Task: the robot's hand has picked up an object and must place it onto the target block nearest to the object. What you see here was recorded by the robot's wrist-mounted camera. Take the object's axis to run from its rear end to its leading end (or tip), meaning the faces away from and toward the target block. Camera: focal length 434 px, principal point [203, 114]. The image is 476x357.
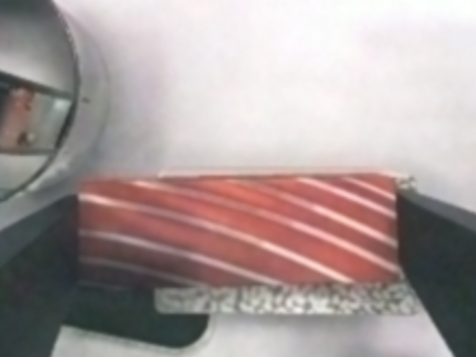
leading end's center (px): [235, 222]
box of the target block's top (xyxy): [152, 173, 422, 318]
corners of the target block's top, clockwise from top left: [152, 173], [419, 174], [422, 318], [152, 315]
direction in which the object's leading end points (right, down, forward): [-0.05, 0.05, 1.00]
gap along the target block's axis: 5.3 mm
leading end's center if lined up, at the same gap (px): [288, 250]
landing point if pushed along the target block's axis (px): [234, 218]
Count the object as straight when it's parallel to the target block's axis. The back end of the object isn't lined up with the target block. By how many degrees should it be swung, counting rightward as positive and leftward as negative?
-4°
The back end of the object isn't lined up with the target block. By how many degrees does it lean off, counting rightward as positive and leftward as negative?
+4°
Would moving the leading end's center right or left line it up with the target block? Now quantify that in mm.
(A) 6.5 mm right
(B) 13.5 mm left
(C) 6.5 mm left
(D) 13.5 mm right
D
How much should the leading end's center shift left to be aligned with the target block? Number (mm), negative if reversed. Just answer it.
-13.5
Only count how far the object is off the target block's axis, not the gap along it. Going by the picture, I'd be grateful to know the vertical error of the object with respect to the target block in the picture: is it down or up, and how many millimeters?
Up, 6.8 mm
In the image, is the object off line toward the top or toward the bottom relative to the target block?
Toward the top
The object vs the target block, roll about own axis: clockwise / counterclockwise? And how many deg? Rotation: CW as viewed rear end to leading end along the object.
1° counterclockwise
